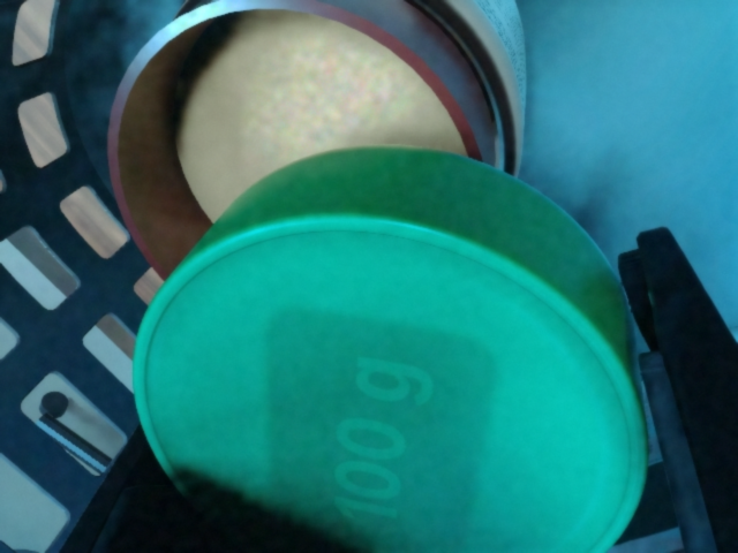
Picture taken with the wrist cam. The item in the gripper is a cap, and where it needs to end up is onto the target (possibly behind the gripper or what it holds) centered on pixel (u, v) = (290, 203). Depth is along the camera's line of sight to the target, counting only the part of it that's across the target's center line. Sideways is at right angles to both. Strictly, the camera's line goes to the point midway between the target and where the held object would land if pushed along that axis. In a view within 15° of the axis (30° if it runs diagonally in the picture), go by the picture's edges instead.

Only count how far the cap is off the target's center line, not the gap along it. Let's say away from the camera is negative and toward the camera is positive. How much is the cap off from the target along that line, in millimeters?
-12.1 mm
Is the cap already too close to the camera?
No
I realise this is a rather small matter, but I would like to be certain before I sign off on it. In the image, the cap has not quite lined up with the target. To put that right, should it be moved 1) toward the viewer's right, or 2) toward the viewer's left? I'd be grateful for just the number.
2
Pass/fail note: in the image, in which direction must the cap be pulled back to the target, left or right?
Left
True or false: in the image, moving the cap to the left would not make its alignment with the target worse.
True
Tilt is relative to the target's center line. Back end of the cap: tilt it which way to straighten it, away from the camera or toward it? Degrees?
Away from the camera, 2°
